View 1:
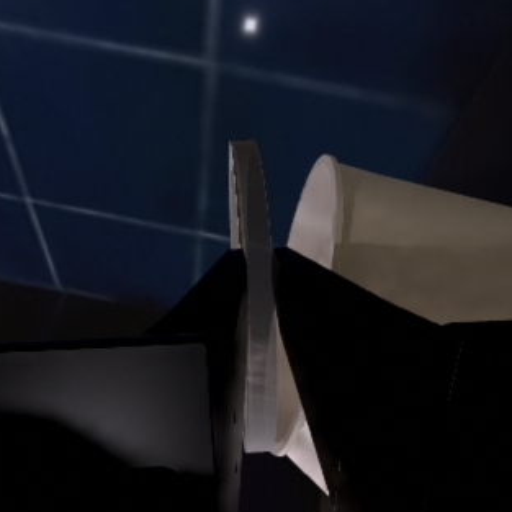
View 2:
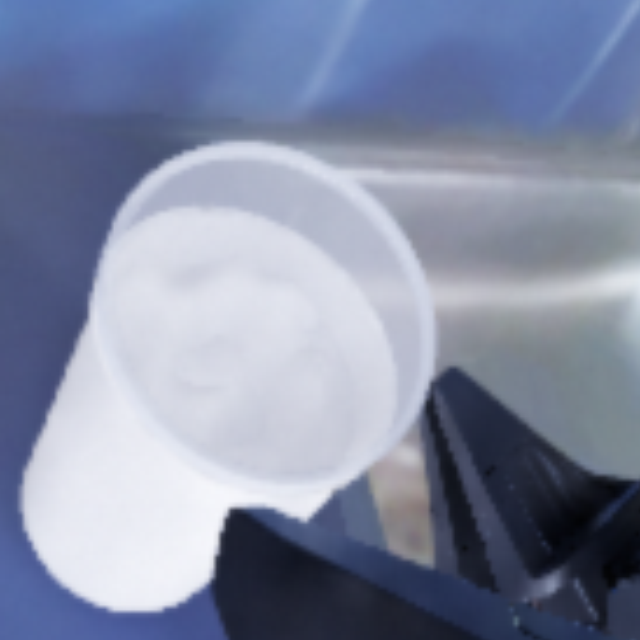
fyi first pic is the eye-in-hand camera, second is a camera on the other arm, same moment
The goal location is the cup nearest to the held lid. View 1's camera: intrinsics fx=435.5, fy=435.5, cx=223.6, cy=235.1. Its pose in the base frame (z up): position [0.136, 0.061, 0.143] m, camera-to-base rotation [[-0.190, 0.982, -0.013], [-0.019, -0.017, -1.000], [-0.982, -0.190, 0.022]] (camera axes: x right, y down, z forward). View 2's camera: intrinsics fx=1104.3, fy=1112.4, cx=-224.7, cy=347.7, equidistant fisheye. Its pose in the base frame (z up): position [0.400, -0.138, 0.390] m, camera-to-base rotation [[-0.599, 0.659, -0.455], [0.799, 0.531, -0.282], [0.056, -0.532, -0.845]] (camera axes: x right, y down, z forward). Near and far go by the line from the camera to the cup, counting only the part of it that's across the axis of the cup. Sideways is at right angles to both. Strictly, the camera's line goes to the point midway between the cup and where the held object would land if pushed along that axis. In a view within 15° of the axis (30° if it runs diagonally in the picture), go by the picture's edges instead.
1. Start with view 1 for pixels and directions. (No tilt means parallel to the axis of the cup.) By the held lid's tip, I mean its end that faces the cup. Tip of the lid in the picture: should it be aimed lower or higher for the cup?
lower
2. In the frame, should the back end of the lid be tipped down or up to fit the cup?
up
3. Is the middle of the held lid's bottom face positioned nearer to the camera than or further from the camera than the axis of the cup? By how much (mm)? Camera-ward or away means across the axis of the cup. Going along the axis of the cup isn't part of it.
0.7 mm further
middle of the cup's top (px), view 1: (293, 297)
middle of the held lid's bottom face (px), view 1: (257, 288)
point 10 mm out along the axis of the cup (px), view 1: (267, 292)
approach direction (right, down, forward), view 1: [0.98, 0.19, -0.02]
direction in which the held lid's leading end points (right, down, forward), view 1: [1.00, -0.05, 0.01]
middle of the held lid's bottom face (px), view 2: (268, 314)
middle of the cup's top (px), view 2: (251, 340)
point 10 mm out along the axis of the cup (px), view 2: (264, 323)
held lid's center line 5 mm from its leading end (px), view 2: (273, 308)
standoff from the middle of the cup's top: 14.1 mm
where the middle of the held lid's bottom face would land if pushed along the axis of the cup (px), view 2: (250, 338)
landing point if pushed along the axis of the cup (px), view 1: (293, 295)
